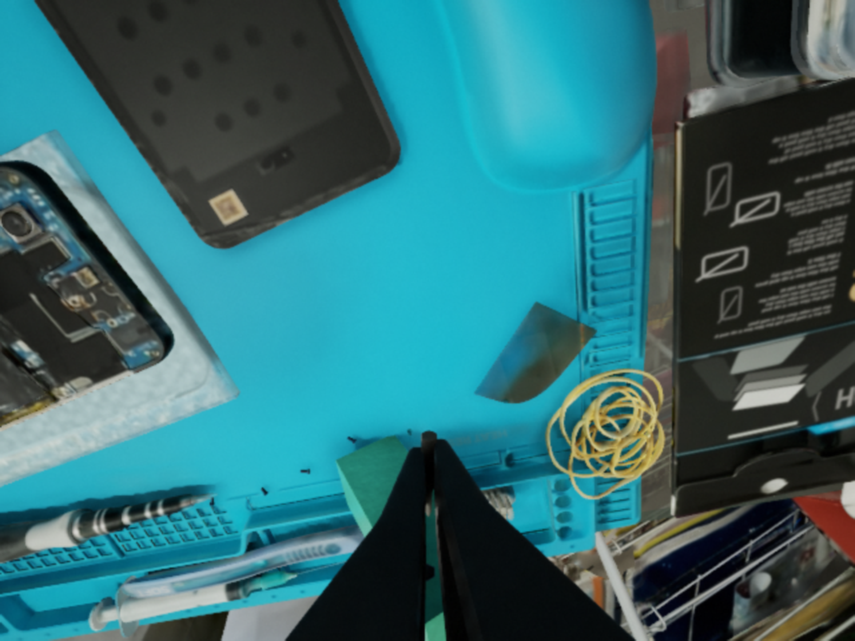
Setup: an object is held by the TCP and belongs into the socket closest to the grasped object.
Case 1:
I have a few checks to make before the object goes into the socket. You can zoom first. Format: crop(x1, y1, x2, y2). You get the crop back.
crop(250, 331, 560, 641)
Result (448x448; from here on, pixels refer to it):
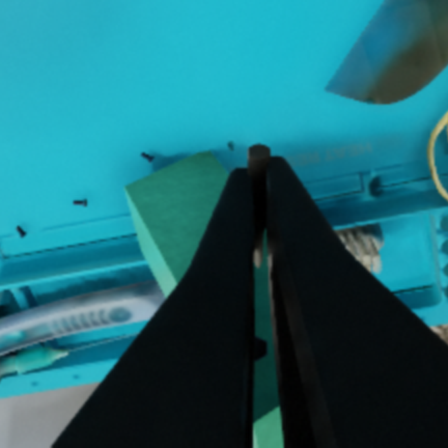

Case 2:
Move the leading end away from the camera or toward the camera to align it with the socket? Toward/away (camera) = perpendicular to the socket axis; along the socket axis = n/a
Away

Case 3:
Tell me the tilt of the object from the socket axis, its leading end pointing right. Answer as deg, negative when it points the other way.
-7

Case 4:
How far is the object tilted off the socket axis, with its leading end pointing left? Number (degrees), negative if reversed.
+7

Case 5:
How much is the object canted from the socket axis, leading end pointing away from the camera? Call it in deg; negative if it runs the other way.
+1
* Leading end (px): (258, 265)
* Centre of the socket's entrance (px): (256, 348)
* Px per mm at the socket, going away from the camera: 4.3
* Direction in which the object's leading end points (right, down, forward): [-0.01, 0.89, 0.45]
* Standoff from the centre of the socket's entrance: 3.29 cm
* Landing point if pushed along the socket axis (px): (276, 375)
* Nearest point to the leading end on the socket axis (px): (236, 240)
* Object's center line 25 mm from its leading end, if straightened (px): (241, 162)
